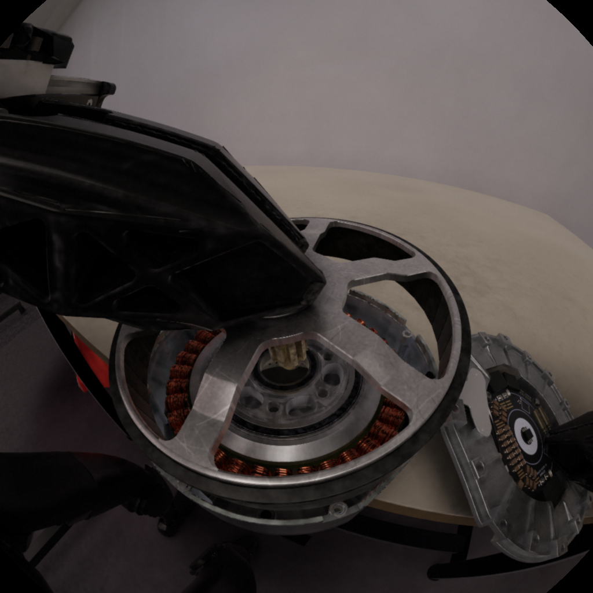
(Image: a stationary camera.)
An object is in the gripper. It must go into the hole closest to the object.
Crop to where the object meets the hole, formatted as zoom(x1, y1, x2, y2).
zoom(230, 290, 350, 410)
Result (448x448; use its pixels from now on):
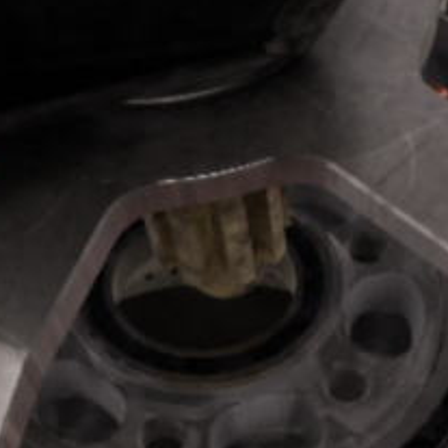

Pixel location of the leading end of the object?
(227, 266)

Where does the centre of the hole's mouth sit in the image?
(203, 277)

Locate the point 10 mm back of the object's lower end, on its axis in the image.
(211, 185)

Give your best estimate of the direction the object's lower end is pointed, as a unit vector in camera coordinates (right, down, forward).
[0.10, 0.76, 0.65]

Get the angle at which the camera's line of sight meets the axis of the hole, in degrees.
42 degrees

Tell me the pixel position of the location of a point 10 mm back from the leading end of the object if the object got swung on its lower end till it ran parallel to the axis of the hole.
(224, 172)

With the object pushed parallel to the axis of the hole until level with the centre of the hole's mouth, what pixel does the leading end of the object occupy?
(228, 289)

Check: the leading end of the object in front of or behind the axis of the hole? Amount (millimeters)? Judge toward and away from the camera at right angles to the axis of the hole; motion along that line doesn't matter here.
In front, 1.5 mm

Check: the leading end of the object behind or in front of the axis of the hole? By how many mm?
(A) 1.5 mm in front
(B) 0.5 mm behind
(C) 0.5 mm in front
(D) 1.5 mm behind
A

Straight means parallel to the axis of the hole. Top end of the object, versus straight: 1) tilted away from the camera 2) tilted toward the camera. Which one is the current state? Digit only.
2

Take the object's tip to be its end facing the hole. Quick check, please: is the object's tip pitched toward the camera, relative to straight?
No

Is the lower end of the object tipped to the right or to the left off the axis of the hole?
Right

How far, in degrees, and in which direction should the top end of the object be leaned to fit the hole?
6° to the right
